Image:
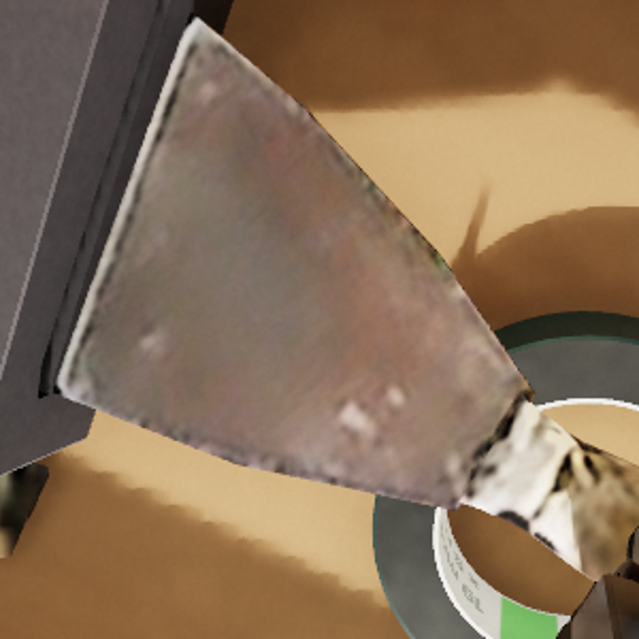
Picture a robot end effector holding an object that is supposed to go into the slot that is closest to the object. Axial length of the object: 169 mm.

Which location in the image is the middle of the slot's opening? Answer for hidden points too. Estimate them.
(96, 211)
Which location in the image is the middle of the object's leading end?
(114, 217)
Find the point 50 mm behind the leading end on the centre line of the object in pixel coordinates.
(361, 362)
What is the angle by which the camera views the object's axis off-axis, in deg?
63°
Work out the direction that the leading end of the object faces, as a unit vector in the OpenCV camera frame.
[-0.86, -0.51, 0.03]
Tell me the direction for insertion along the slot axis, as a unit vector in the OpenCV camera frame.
[-0.86, -0.50, 0.12]
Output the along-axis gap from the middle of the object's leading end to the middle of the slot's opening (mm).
2.2 mm
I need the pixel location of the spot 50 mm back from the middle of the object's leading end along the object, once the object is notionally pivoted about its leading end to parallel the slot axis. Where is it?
(357, 358)
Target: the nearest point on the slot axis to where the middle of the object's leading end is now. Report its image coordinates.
(107, 217)
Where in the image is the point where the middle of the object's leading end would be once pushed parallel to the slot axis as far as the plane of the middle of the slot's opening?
(104, 211)
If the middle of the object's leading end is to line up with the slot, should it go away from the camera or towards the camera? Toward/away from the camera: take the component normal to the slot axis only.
Towards
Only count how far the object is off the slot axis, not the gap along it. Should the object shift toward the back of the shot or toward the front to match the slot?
Toward the front
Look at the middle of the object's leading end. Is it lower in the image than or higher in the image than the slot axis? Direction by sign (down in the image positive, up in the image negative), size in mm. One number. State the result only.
-0.7
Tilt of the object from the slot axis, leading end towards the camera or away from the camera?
Towards
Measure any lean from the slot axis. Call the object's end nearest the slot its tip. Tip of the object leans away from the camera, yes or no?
No
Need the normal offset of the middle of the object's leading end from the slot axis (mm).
2.1 mm
